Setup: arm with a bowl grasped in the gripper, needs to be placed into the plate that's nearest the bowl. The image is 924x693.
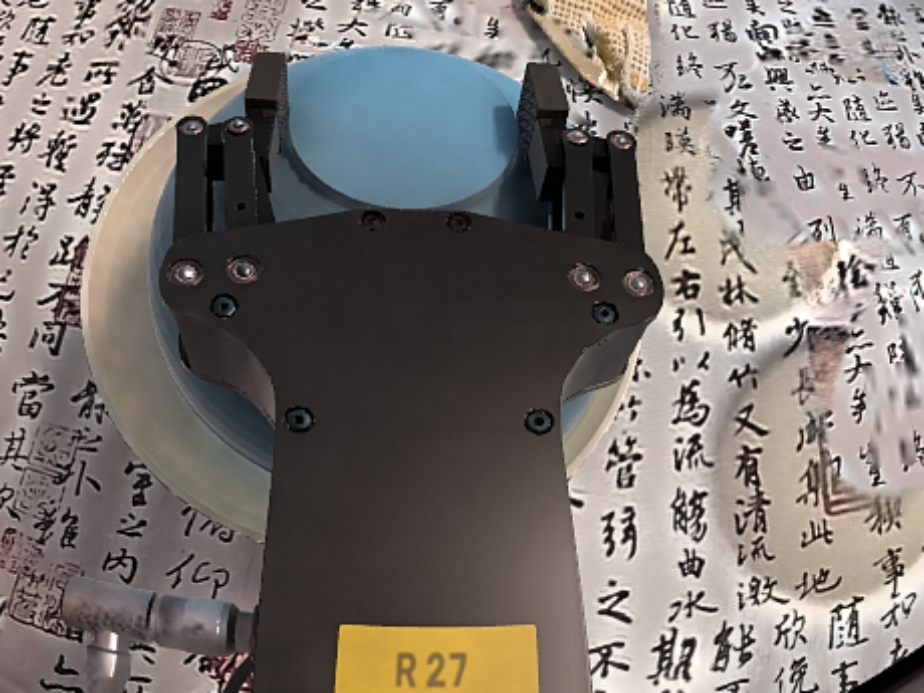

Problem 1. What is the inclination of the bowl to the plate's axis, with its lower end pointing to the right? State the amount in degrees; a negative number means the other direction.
-1.1
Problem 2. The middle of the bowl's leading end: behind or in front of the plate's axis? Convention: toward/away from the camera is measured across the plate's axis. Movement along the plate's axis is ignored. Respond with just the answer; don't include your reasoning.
In front
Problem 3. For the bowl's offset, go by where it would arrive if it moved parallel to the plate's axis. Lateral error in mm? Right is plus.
9.1 mm
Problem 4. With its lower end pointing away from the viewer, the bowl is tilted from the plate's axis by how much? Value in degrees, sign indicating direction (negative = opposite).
-10.5
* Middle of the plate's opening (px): [360, 271]
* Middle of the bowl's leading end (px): [387, 280]
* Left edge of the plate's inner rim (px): [94, 248]
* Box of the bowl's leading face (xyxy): [153, 120, 615, 501]
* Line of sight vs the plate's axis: 23.2°
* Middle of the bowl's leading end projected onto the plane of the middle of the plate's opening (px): [386, 298]
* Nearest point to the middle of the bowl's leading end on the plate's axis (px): [360, 251]
